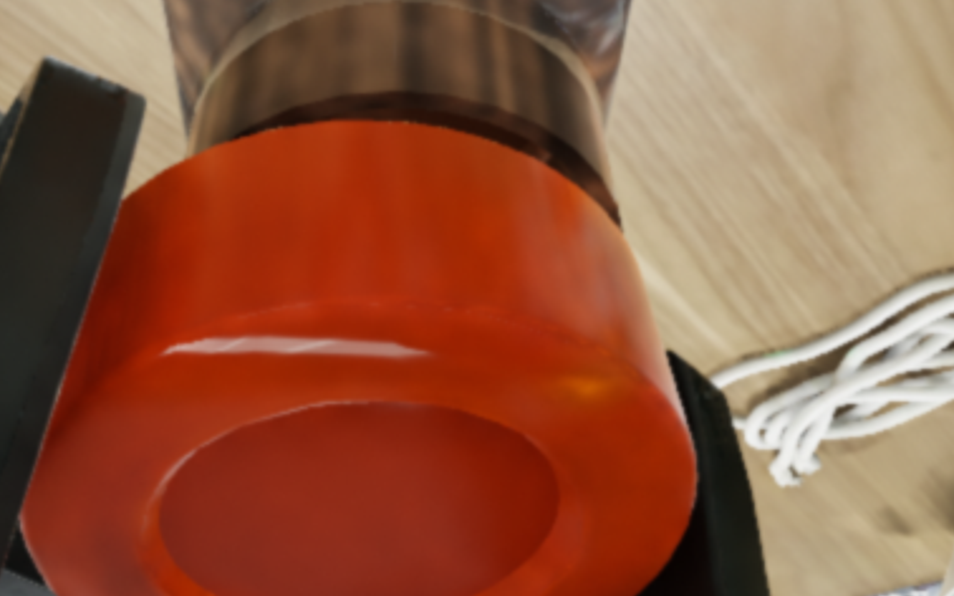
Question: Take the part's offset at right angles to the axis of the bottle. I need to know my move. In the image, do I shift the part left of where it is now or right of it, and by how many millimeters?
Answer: Right of it, 3 mm

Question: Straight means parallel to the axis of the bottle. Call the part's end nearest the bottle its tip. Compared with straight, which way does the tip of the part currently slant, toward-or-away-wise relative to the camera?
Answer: Away from the camera

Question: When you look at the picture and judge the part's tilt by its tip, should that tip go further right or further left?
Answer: The tip should go further right.

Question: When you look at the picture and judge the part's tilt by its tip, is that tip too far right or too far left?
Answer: The tip is too far left.

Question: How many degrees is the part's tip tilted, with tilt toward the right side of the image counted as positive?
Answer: -4°
